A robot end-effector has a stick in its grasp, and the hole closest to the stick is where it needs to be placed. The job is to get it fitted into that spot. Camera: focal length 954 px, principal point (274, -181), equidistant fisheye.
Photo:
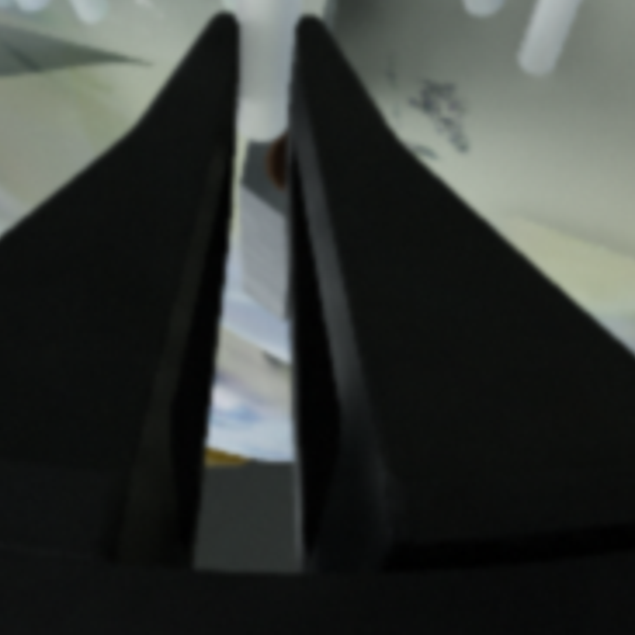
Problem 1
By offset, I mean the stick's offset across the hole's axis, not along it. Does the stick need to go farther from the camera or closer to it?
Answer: Farther from the camera, by 5.9 mm.

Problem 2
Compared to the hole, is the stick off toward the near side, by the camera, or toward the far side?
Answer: Toward the near side, 5.9 mm.

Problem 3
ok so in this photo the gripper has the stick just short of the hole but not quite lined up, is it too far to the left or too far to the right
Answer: too far to the left

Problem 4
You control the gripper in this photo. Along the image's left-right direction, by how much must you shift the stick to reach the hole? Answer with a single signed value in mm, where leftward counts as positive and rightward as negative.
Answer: -6.8 mm

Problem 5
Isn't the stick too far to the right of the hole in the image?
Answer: No
